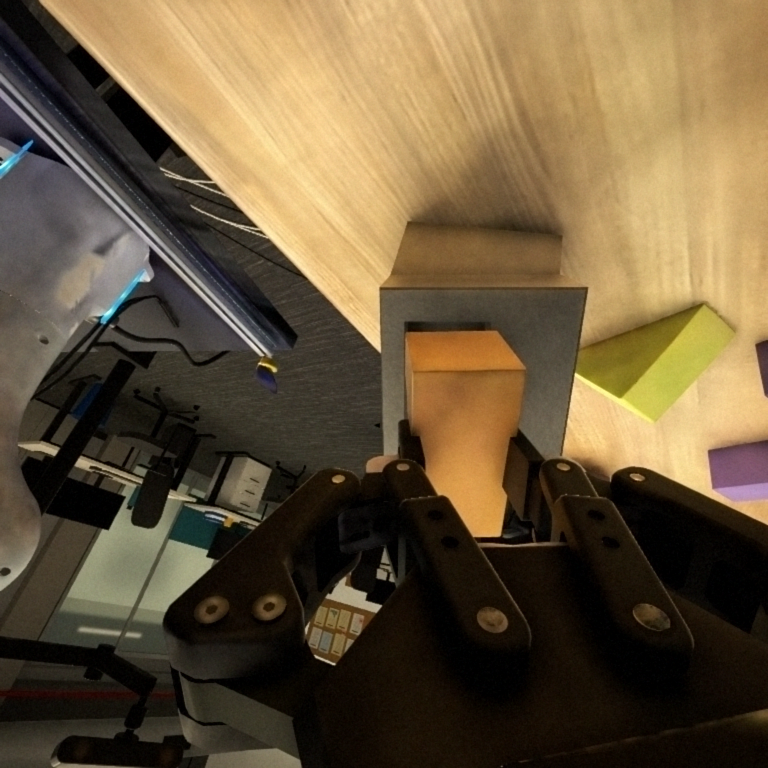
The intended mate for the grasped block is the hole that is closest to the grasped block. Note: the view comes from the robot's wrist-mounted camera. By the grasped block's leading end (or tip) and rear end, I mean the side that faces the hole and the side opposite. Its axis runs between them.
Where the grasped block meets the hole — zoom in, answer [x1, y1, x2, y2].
[320, 190, 620, 490]
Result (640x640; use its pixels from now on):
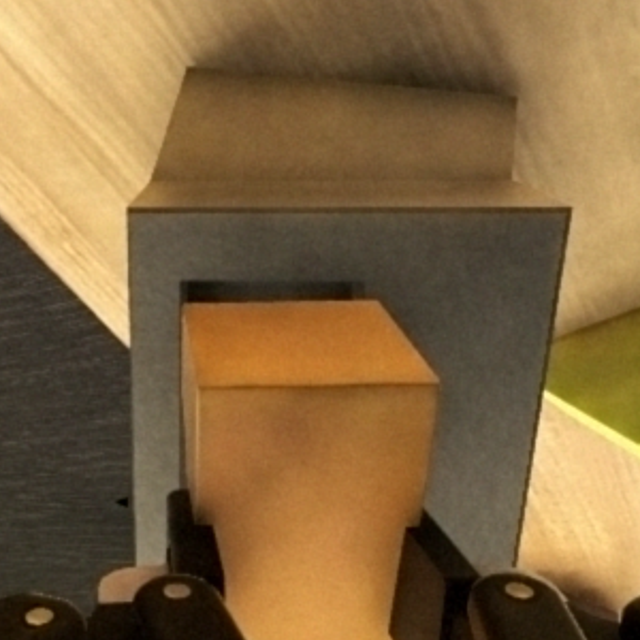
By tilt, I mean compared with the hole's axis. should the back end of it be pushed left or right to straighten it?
left
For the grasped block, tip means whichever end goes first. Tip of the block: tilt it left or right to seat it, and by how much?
Right by 7°
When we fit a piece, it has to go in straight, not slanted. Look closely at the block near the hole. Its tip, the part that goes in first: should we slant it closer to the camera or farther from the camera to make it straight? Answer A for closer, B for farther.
B
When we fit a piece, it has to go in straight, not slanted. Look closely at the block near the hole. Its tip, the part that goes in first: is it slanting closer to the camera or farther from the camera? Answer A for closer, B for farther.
A
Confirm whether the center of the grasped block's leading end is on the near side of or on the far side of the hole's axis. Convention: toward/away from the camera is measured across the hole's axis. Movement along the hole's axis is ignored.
near side
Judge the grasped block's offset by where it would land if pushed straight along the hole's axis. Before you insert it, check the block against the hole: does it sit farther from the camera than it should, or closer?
Closer
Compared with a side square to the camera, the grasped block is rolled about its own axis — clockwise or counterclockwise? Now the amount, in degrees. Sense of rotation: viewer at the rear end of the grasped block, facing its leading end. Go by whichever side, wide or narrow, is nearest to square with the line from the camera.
clockwise, 17°
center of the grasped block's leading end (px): [268, 469]
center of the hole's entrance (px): [264, 447]
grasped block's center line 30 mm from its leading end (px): [292, 554]
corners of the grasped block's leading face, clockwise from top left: [181, 301], [376, 298], [340, 610], [177, 613]
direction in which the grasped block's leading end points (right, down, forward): [-0.02, -0.45, 0.89]
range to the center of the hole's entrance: 20.6 cm
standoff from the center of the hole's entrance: 17.6 mm
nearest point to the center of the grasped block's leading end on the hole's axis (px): [265, 480]
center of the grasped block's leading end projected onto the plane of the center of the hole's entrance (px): [266, 437]
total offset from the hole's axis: 2.5 mm
